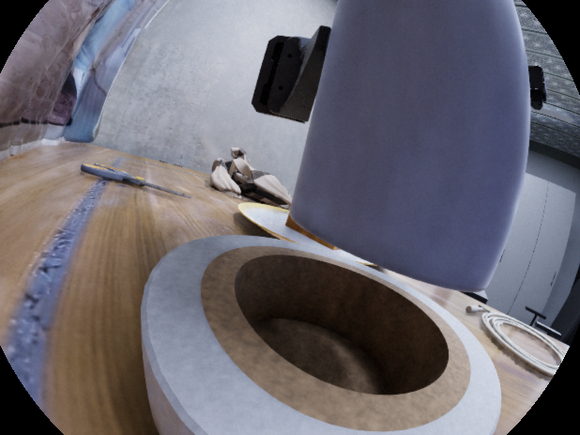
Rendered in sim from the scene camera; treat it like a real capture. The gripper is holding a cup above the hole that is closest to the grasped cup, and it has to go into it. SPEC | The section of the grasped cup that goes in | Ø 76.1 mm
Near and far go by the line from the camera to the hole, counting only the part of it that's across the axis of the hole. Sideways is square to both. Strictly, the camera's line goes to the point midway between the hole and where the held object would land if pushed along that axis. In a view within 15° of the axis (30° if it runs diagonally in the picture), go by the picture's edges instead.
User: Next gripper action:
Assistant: Shift the cup 4.2 mm left and 6.3 mm to the near side. Then guide it straight in.
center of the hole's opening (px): (350, 303)
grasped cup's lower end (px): (389, 246)
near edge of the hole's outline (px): (304, 371)
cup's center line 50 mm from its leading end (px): (424, 110)
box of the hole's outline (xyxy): [234, 254, 448, 394]
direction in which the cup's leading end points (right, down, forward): [-0.29, 0.95, 0.12]
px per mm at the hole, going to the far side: 1.2
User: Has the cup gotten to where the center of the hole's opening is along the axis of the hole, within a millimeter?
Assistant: no
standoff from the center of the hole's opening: 21.9 mm
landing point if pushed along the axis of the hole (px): (364, 302)
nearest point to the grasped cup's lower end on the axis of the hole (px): (377, 243)
